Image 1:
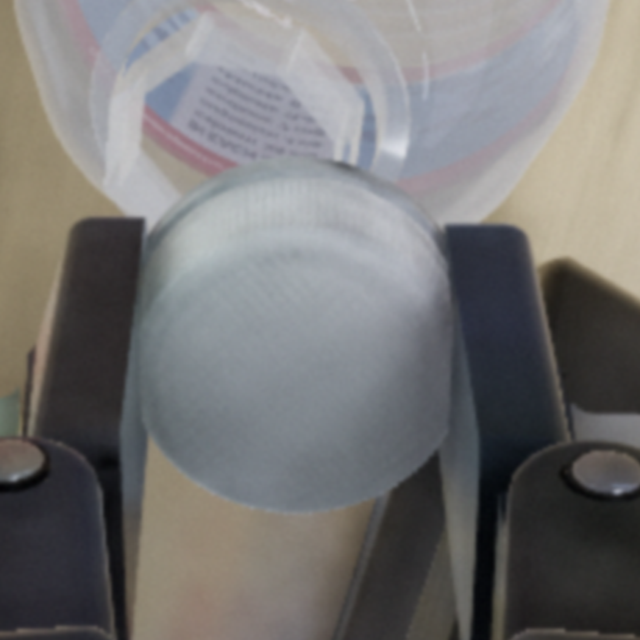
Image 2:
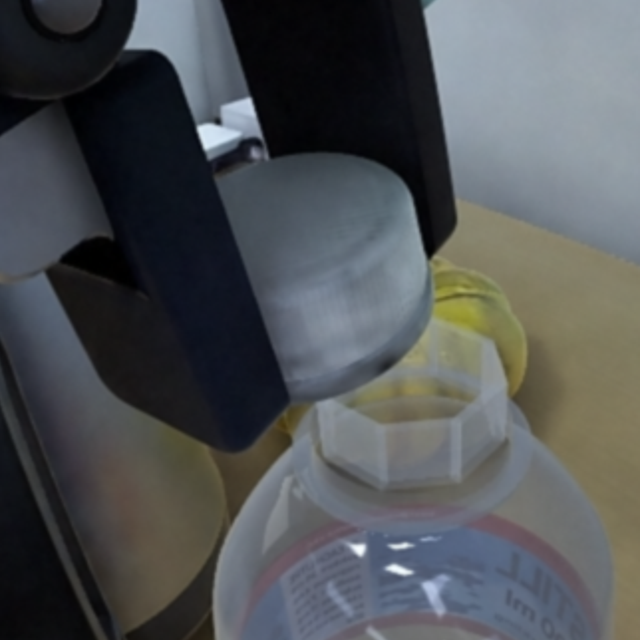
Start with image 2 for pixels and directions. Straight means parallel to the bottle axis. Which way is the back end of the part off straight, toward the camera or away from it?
Toward the camera, by 8°.

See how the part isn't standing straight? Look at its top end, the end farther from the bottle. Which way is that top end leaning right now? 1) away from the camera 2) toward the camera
2

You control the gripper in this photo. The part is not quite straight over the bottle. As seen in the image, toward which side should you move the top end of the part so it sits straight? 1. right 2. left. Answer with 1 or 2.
1

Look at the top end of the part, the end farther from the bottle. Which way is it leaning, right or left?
Left

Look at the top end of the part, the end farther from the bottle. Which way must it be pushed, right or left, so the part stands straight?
Right

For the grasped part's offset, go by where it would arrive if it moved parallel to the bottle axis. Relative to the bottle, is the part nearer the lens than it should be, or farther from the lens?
Nearer

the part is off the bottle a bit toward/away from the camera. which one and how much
toward, 1 mm

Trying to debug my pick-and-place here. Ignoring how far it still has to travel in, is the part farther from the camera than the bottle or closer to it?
Closer

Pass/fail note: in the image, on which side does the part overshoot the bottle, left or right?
Left

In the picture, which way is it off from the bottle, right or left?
left
